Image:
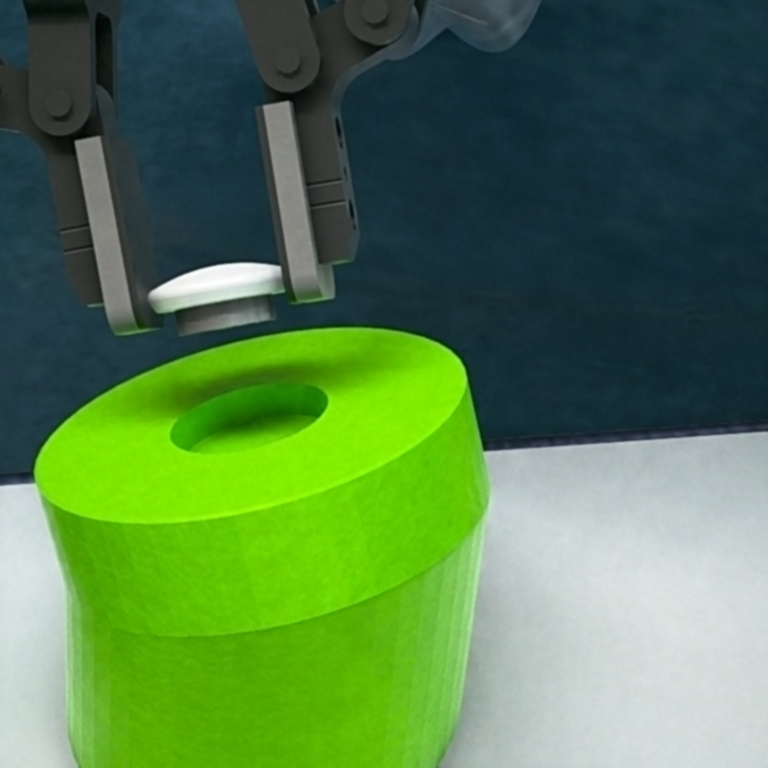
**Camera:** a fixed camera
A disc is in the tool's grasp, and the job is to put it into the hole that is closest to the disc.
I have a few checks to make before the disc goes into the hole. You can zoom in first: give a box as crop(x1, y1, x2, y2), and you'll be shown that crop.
crop(90, 230, 440, 580)
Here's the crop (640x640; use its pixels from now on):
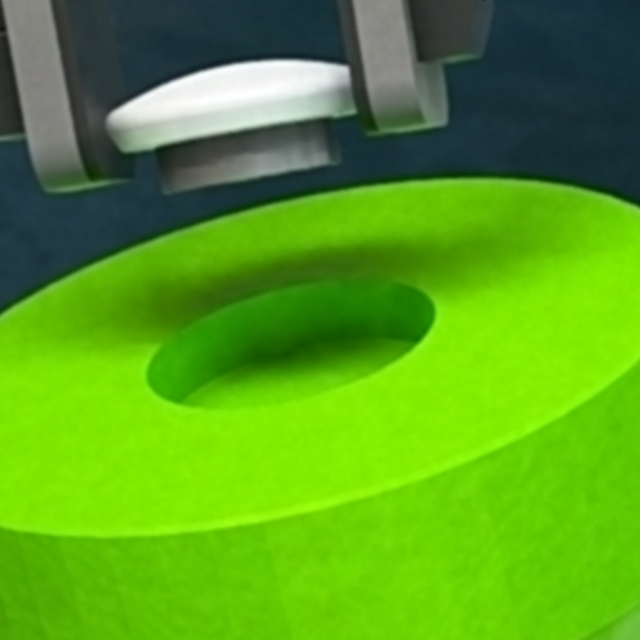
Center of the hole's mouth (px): (290, 342)
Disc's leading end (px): (252, 178)
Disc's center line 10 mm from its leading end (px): (235, 84)
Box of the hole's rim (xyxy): [146, 279, 435, 409]
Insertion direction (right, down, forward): [0.21, 0.90, 0.37]
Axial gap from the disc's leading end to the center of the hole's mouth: 19.5 mm
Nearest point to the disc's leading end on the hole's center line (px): (248, 177)
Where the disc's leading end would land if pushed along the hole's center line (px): (294, 344)

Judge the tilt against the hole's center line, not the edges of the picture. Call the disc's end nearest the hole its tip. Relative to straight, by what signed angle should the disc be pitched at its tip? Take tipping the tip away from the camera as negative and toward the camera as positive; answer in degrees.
-21°

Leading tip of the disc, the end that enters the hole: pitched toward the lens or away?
Toward the lens

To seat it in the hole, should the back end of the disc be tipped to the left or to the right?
left

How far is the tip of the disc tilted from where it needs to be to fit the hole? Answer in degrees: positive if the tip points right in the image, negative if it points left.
-4°
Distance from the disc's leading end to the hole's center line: 0.6 mm
